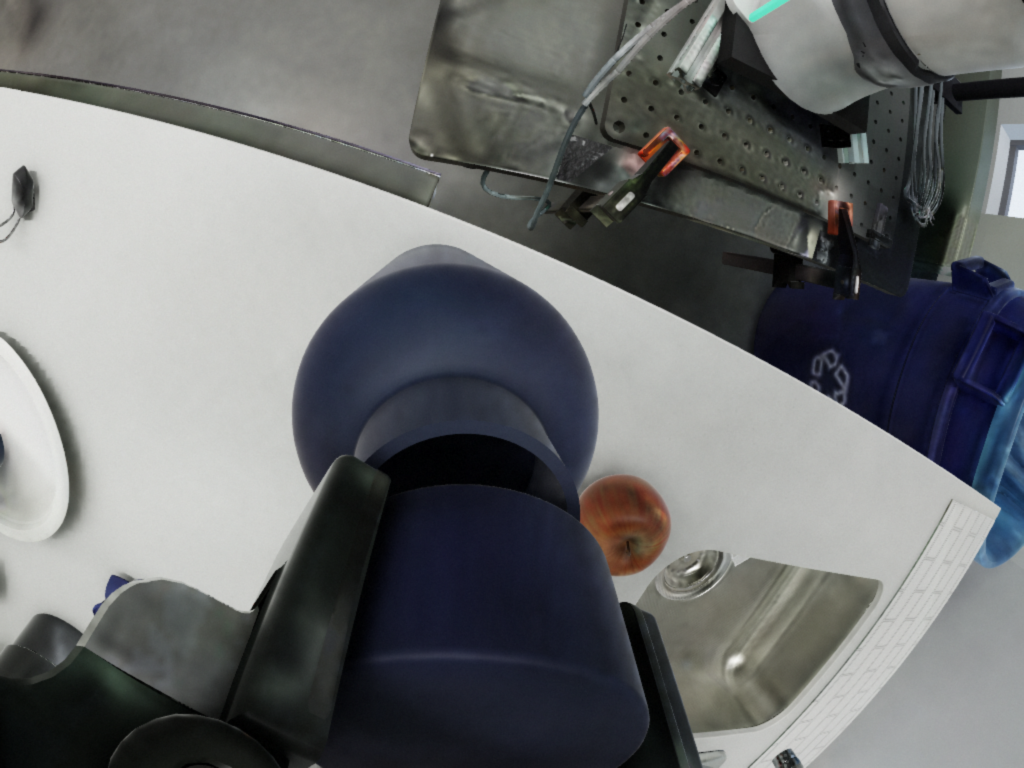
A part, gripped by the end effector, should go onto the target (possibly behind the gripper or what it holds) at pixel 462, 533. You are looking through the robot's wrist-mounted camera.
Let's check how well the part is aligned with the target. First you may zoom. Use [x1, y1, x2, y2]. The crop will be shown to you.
[160, 168, 760, 768]
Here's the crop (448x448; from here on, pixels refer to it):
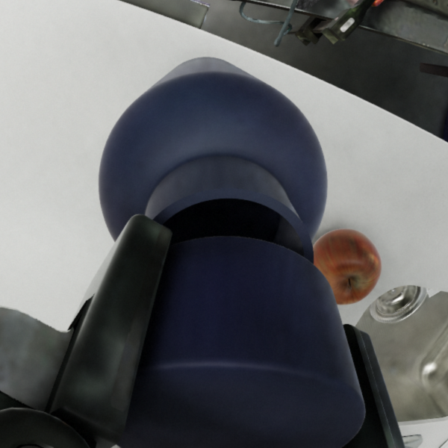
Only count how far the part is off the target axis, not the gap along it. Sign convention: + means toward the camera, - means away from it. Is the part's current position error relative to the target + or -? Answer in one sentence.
The error is -.
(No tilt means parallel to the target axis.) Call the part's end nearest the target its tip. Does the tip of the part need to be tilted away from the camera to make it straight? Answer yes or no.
yes
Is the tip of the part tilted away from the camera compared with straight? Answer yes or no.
no
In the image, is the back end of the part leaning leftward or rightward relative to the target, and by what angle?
Leftward, 7°
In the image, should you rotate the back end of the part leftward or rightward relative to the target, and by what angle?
Rightward, 7°
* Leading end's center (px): [228, 319]
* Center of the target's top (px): [225, 272]
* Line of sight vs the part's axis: 48°
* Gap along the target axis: 5.5 mm
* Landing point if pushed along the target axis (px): [226, 302]
